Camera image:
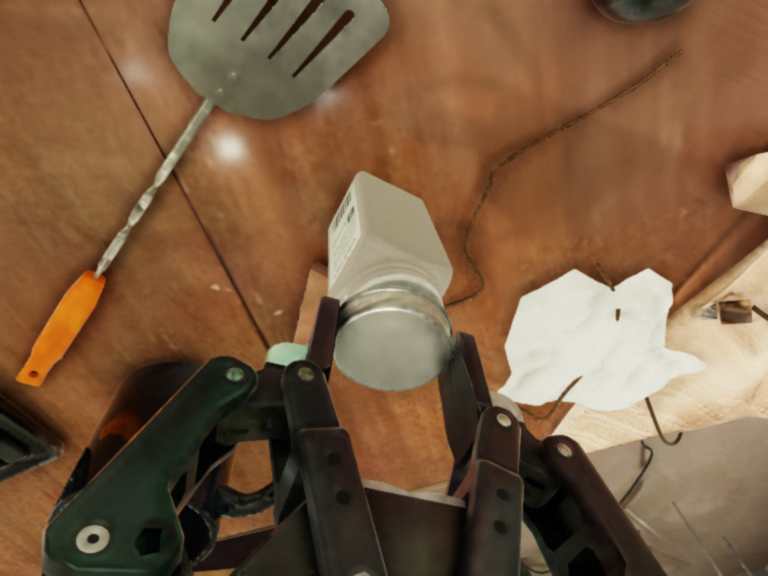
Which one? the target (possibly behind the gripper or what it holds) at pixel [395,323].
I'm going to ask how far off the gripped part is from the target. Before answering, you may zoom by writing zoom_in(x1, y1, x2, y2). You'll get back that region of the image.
zoom_in(300, 210, 510, 420)
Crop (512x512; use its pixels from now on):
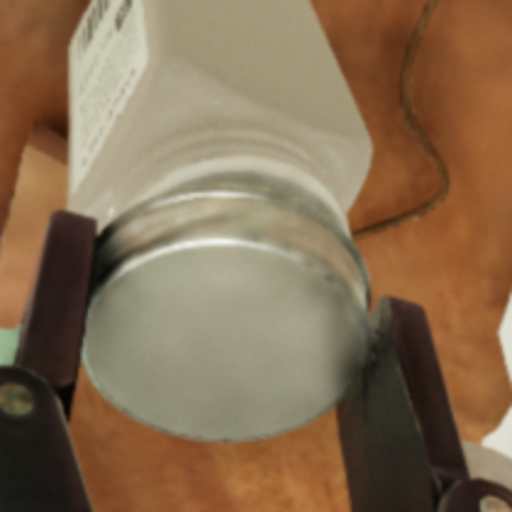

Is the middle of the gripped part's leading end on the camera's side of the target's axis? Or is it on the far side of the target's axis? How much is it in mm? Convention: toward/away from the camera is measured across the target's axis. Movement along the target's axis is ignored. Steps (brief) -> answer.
Leading end at (223, 296), target at (232, 276)
Gap along the axis ≈ 5.9 mm
Pushed straight on, it lands at (220, 273)
Its miss has a component of 4.1 px towards the camera
Scale that way ≈ 5.16 px/mm
Offset = 4.1 / 5.16 = 0.8 mm
Answer: camera's side, 0.8 mm

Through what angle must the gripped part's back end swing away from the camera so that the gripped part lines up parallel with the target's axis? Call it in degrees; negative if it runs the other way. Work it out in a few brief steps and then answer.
Leading end at (223, 296)
10 mm back along its center line: (222, 343)
If it were straight, that would be at (230, 337)
The difference has a component of 5.3 px away from the camera
At about 5.36 px/mm, that's 5.3 / 5.36 = 1.0 mm
Its back end leans asin(1.0 / 10) = 6° that way, so its leading end points towards the camera
Answer: -6

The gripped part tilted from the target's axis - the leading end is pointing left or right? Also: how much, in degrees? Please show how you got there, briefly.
Leading end at (223, 296)
10 mm back along its center line: (222, 343)
If it were straight, that would be at (230, 337)
The difference has a component of 8.6 px left
At about 6.86 px/mm, that's 8.6 / 6.86 = 1.3 mm
Its back end leans asin(1.3 / 10) = 7° that way, so its leading end points right
Answer: right, 7 degrees

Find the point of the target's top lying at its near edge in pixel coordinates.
(215, 170)

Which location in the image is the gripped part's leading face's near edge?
(202, 181)

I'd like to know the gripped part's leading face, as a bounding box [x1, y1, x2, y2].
[78, 181, 370, 394]

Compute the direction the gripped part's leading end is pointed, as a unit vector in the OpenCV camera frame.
[0.03, -0.62, 0.79]

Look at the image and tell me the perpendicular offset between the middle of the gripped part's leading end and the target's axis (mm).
2.0 mm
